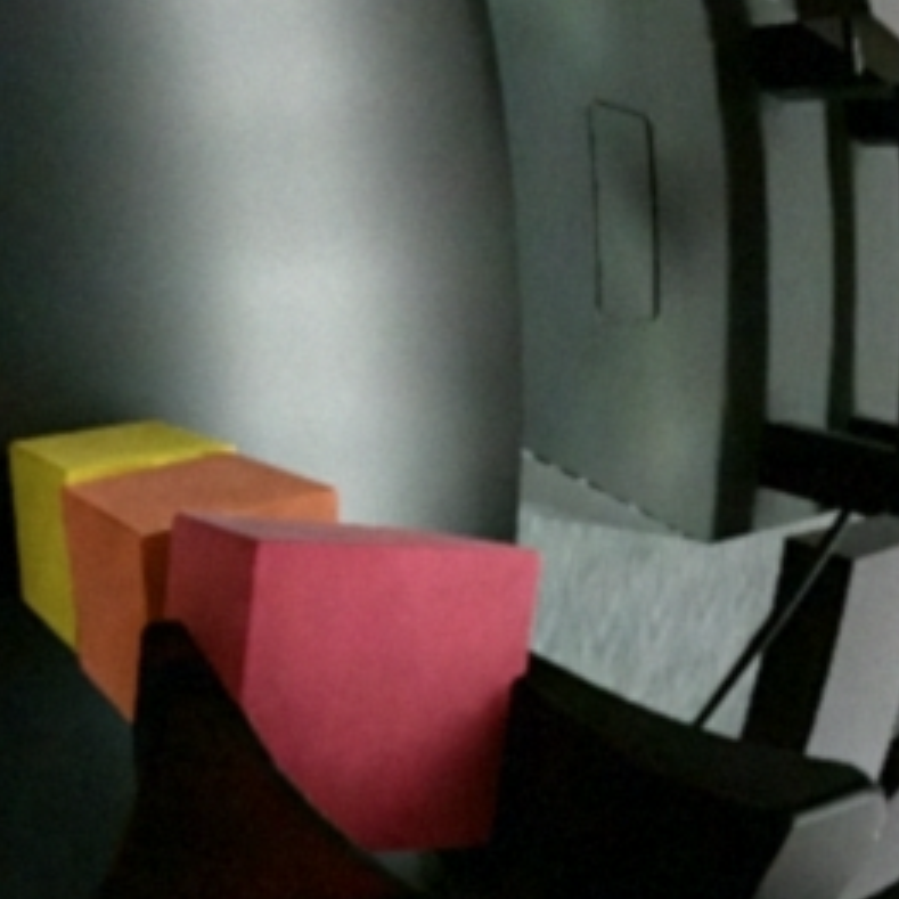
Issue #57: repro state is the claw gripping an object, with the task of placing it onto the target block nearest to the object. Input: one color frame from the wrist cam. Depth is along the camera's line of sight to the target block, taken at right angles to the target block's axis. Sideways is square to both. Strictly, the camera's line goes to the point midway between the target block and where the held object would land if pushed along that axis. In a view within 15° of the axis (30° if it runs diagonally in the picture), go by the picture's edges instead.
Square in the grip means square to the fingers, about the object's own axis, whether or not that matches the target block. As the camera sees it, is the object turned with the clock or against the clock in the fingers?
with
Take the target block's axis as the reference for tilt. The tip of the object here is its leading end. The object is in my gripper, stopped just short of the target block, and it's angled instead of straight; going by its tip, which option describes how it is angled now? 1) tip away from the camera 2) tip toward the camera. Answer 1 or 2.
1
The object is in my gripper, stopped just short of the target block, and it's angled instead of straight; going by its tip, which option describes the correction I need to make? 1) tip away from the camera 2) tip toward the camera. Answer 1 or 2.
2
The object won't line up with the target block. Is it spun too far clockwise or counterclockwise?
It's spun 14° too far clockwise.
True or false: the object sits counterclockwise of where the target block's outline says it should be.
False.
